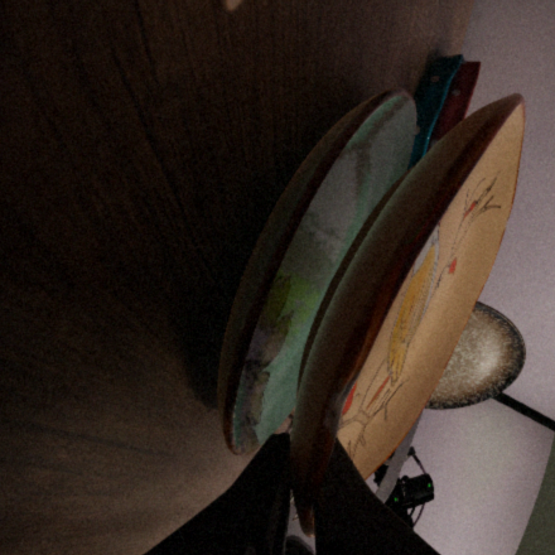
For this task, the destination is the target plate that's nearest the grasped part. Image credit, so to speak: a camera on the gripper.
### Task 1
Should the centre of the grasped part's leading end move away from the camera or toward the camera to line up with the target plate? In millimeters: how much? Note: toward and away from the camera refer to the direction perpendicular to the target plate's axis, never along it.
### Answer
Unclear from this view: somewhere between 15.0 mm away and 32.0 mm away. A closer look or another angle would help.

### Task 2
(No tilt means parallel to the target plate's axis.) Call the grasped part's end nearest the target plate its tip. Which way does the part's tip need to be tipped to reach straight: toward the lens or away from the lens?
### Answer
Toward the lens, by 16°.

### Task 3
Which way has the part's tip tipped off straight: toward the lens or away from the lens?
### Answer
Away from the lens, by 16°.
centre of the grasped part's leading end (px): (396, 306)
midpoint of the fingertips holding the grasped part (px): (303, 448)
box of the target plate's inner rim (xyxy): [234, 101, 411, 444]
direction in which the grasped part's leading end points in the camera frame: [-0.77, -0.45, 0.46]
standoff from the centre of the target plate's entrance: 31.4 mm
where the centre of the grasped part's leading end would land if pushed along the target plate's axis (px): (335, 277)
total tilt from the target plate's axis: 16 degrees
